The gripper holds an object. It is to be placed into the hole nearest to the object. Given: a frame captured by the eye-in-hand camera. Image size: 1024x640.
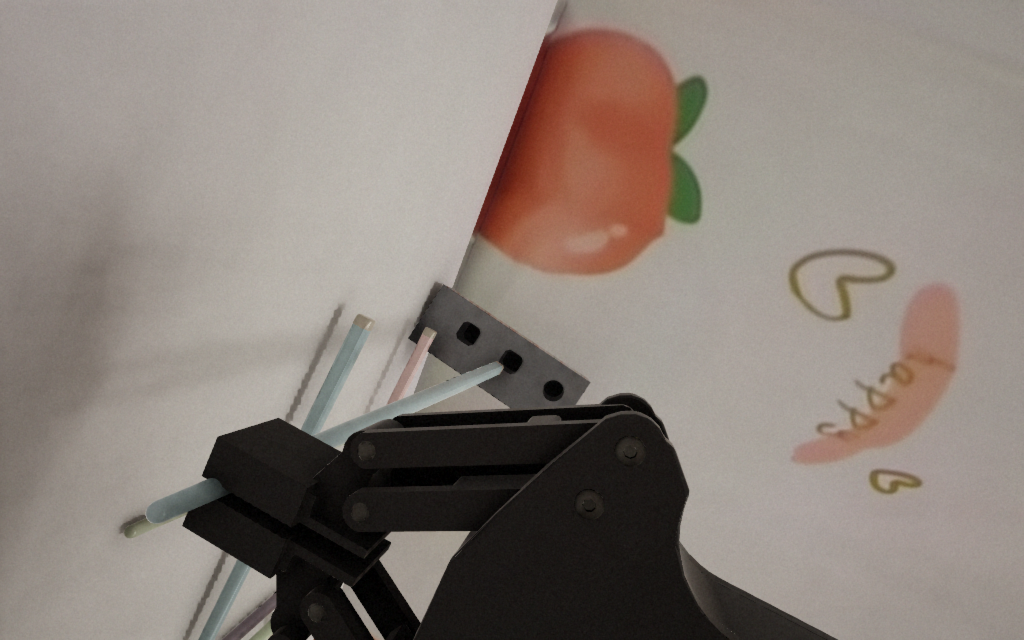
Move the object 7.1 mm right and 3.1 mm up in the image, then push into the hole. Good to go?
No. Swing the object's back end 6° right and 2° up in the image, pivoting on its leading end. Then make that move, and push it straight in.
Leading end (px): x=497, y=367
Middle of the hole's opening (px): x=510, y=362
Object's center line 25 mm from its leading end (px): x=487, y=372
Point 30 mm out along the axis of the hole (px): x=505, y=364
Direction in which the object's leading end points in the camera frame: [0.19, -0.01, 0.98]
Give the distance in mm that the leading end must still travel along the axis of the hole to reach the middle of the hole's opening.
Hard to tell when looking along the axis: probably 0 to 29 mm. A look from the side would settle it.
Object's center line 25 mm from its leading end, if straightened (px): x=492, y=370
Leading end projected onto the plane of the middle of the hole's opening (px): x=498, y=367
